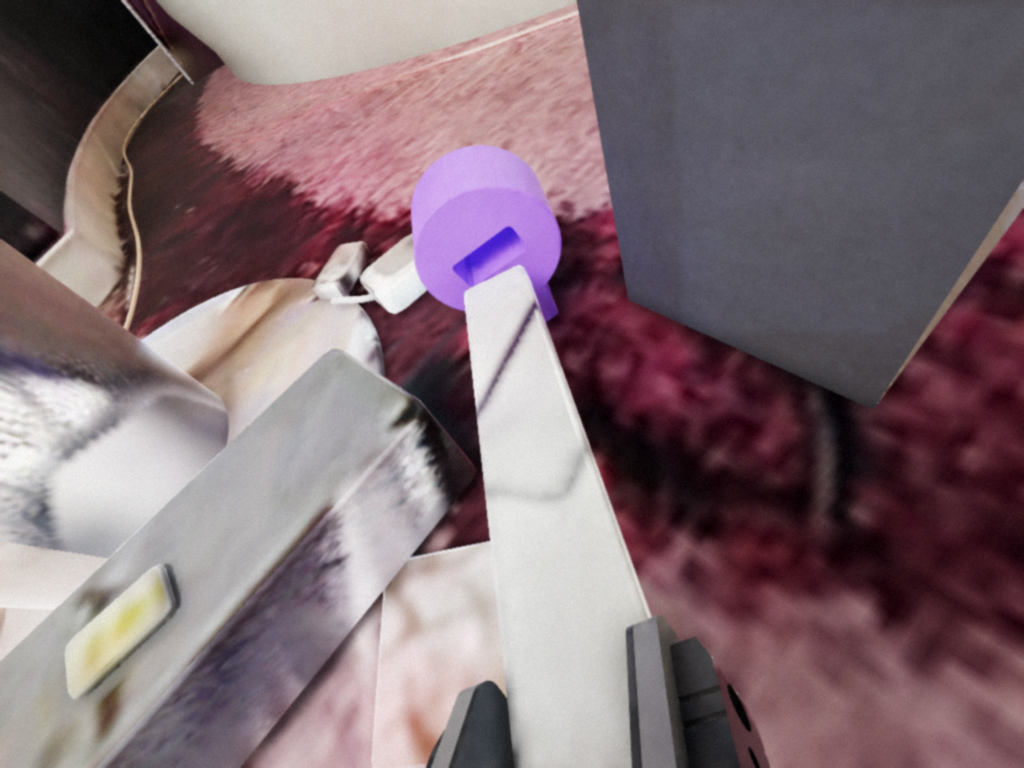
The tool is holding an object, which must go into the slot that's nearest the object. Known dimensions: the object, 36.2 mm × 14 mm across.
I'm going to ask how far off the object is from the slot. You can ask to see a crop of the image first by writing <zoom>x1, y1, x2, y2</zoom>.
<zoom>320, 160, 710, 550</zoom>
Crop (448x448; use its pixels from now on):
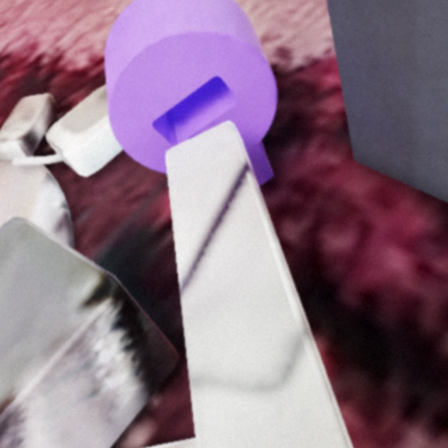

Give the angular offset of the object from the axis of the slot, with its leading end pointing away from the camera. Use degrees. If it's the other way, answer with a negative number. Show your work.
Leading end at [203, 145]
50 mm back along its center line: [216, 203]
If it were straight, that would be at [221, 221]
The difference has a component of 16.8 px toward the camera
At about 1.63 px/mm, that's 16.8 / 1.63 = 10.3 mm
Its back end leans asin(10.3 / 50) = 12° that way, so its leading end points away from the camera
=> +12

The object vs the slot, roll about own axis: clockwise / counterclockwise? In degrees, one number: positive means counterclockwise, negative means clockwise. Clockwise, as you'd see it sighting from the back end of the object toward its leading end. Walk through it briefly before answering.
Across its leading end, its midline runs from [171, 160] to [235, 129]
Matched to the slot, that would run from [175, 165] to [231, 123]
So it's rolled about 12° clockwise
=> -12

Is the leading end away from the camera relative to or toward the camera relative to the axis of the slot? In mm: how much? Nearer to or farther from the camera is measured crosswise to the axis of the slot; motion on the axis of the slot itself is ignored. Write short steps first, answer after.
Leading end at [203, 145], slot at [194, 112]
Gap along the axis ≈ 19.5 mm
Pushed straight in, it lands at [197, 120]
Its miss has a component of 7.7 px away from the camera
Scale that way ≈ 1.66 px/mm
Offset = 7.7 / 1.66 = 4.6 mm
=> 4.6 mm away

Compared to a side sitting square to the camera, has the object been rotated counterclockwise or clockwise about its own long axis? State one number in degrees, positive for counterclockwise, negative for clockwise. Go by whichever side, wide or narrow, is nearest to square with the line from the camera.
+14

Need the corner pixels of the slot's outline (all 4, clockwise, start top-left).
[149, 124], [217, 74], [240, 101], [174, 147]

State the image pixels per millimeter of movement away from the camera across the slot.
1.7

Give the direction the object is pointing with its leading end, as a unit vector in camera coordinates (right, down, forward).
[-0.14, -0.64, 0.75]
